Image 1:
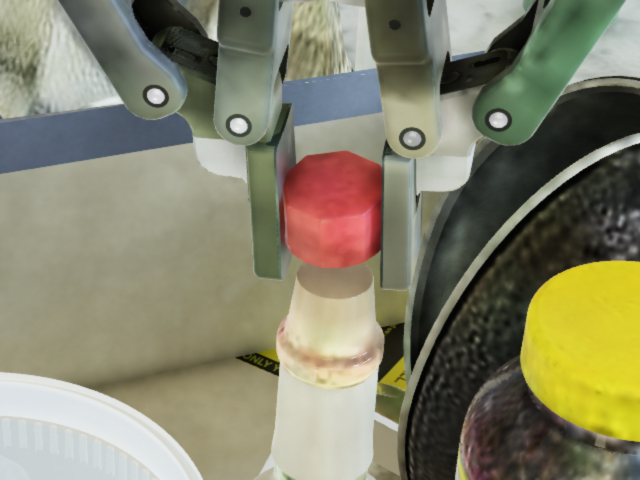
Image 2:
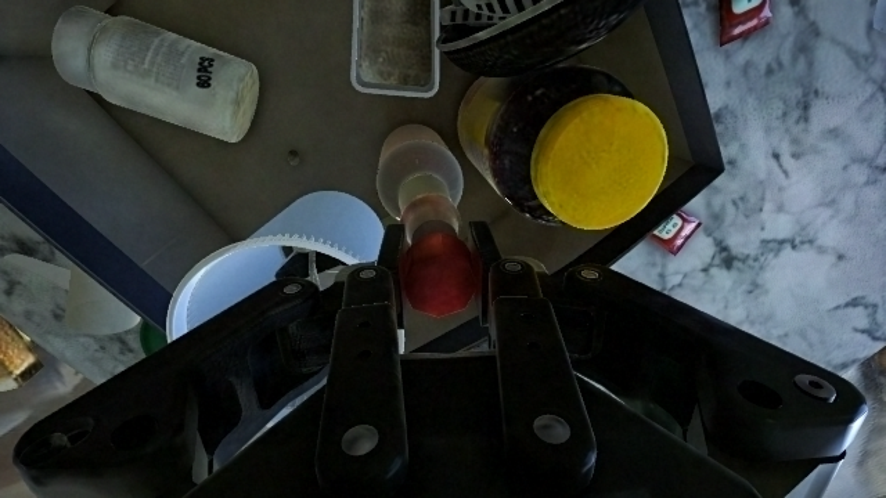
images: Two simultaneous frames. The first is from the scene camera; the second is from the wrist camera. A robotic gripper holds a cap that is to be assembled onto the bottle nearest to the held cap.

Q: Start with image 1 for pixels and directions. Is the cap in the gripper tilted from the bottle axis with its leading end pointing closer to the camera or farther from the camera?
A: farther
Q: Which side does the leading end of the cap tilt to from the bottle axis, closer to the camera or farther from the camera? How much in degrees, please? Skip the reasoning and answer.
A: farther, 6.7°
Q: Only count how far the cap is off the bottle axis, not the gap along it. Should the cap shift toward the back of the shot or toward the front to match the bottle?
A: Toward the back
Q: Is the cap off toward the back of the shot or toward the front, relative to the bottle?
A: Toward the front
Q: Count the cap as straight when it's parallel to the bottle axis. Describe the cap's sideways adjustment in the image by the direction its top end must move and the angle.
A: Right, 4.3°
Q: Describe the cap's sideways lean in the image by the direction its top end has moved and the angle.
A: Left, 4.3°
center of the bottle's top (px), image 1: (335, 276)
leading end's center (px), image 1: (335, 232)
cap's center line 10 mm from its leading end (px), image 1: (334, 199)
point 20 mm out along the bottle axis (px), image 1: (340, 205)
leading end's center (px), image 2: (438, 263)
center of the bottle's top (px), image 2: (435, 242)
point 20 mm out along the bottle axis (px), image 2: (440, 264)
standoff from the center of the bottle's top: 0.0141 m
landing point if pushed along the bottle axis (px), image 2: (434, 247)
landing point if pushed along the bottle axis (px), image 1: (332, 281)
